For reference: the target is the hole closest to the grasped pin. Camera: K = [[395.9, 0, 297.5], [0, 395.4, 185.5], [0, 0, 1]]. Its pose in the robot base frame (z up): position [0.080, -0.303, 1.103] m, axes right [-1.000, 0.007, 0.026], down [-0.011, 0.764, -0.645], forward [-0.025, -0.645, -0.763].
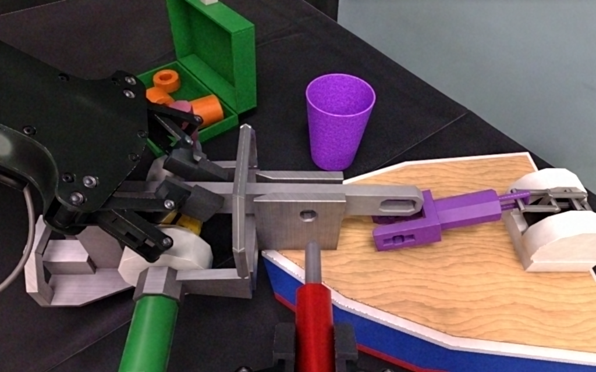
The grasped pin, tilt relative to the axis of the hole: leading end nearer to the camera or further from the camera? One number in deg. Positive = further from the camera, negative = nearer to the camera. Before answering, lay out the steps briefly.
If it were straight, the grasped pin would be seen about 58° from end-on
It's seen about 46° from end-on
Its back end leans 58 - 46 = 12° nearer to the camera, so its leading end points further from the camera
=> 12

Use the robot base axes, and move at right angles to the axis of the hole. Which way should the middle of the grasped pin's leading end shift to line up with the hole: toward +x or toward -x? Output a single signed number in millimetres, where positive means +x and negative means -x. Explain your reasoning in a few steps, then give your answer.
Move to the right ≈ -1.9 mm, along [-1.00, 0.00, 0.07]
Move further from the camera ≈ 0.1 mm, along [-0.07, -0.01, -1.00]
x: -1.9 × -1.0 + 0.1 × -0.07 = 1.9 mm
=> 1.9

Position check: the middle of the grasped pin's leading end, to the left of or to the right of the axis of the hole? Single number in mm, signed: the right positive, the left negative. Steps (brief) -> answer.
Leading end at (312, 241), hole at (308, 215)
Gap along the axis ≈ 17.4 mm
Pushed straight in, it lands at (311, 215)
Its miss has a component of 3.4 px to the right
Scale that way ≈ 1.78 px/mm
Offset = 3.4 / 1.78 = 1.9 mm
=> 1.9

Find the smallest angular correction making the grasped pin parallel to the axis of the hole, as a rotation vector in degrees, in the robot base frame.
[-12, 0, 2]

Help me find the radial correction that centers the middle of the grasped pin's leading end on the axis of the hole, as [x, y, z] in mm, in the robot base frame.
[1.9, 0.0, -0.3]

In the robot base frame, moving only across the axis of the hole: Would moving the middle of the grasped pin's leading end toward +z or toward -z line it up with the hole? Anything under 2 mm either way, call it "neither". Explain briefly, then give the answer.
Move to the right ≈ -1.9 mm, along [-1.00, 0.00, 0.07]
Move further from the camera ≈ 0.1 mm, along [-0.07, -0.01, -1.00]
z: -1.9 × 0.07 + 0.1 × -1.0 = -0.2 mm
=> neither
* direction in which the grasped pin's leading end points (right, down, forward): [0.02, -0.62, 0.78]
